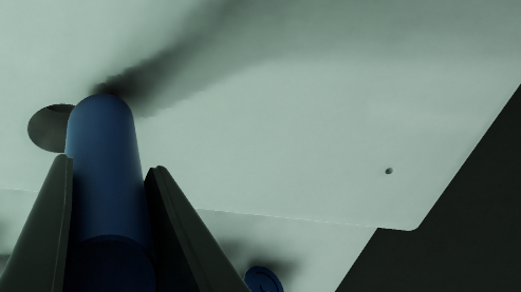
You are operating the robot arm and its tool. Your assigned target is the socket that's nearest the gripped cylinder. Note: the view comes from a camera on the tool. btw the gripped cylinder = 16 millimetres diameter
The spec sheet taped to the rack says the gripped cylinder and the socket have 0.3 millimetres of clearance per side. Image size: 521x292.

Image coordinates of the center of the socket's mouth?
(61, 129)
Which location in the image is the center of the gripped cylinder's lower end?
(101, 124)
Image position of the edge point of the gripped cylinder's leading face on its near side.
(103, 92)
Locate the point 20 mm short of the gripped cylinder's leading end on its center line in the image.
(102, 172)
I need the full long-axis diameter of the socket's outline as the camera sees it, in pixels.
67
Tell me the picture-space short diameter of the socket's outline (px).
48
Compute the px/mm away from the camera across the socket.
2.9
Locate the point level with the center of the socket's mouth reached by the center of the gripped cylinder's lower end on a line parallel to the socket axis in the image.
(101, 108)
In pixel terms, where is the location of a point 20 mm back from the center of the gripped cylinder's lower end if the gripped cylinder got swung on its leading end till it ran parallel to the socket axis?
(99, 200)
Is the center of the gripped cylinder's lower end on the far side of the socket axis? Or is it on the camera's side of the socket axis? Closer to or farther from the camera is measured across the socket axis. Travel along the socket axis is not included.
camera's side
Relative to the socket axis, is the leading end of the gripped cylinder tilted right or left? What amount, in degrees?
0°
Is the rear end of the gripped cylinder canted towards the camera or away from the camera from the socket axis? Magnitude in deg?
20° towards
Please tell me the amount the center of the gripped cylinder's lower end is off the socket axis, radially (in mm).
12
